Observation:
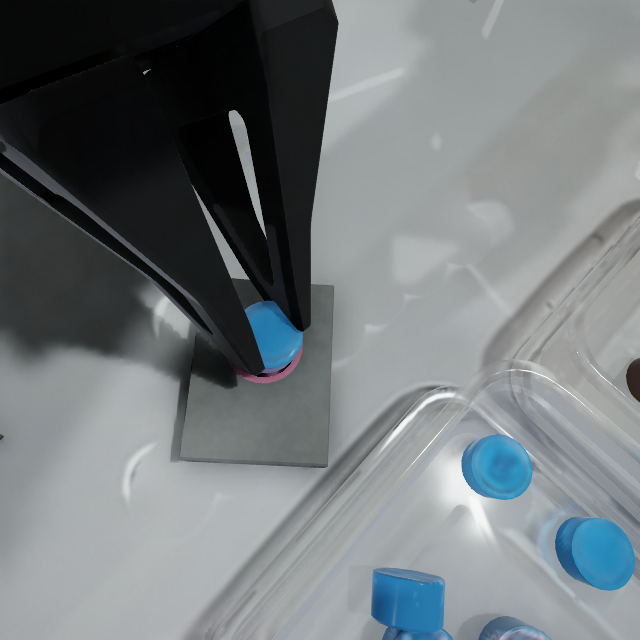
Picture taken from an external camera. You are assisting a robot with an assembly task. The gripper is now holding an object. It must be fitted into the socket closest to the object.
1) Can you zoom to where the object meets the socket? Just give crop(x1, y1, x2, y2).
crop(180, 280, 330, 430)
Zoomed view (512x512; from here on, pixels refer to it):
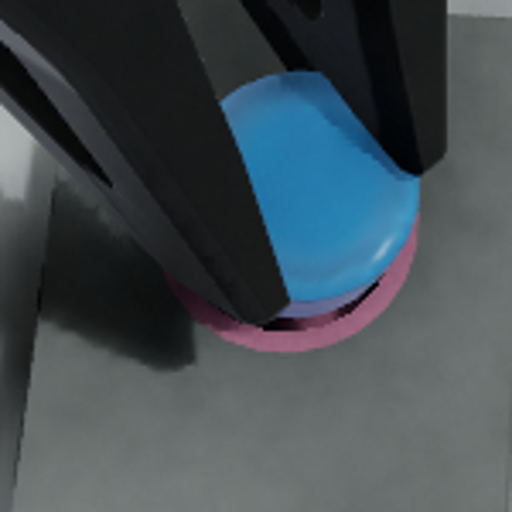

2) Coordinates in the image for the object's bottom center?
(293, 212)

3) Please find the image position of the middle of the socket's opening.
(287, 223)

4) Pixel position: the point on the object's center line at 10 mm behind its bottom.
(301, 186)

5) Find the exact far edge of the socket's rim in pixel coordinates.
(276, 119)

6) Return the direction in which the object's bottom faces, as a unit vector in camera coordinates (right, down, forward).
[-0.18, 0.26, 0.95]

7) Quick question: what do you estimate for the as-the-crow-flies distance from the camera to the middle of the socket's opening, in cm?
14.7 cm

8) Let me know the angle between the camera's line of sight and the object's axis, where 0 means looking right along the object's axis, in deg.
13

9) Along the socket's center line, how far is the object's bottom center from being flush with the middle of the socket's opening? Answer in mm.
2.8 mm

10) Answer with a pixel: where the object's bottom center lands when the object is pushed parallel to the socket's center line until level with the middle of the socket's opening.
(294, 221)

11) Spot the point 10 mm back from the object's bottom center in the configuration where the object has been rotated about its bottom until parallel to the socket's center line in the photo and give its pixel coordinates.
(290, 178)

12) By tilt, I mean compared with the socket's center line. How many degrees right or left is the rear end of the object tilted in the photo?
5° right.

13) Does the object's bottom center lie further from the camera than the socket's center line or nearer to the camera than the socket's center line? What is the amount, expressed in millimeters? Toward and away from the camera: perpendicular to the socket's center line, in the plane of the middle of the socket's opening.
0.0 mm

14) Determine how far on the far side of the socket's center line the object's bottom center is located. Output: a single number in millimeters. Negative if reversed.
0.0

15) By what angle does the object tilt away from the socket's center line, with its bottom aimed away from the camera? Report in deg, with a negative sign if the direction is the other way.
5
